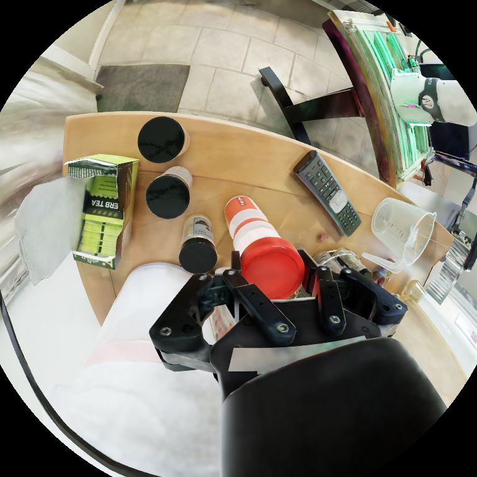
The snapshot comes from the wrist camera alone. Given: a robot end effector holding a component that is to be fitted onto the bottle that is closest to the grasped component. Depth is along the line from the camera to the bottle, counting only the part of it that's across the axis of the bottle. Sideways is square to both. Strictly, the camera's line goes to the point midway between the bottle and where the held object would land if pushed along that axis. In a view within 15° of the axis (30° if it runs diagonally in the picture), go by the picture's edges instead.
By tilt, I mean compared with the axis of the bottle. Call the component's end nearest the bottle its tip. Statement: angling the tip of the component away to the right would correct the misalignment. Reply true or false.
false
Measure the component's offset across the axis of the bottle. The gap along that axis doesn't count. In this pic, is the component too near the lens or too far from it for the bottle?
Too near
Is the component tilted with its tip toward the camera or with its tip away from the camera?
It's tilted 13° with its tip away from the camera.
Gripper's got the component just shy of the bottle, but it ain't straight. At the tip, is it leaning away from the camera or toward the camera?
Away
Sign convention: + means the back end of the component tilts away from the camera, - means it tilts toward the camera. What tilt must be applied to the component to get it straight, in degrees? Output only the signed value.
+13
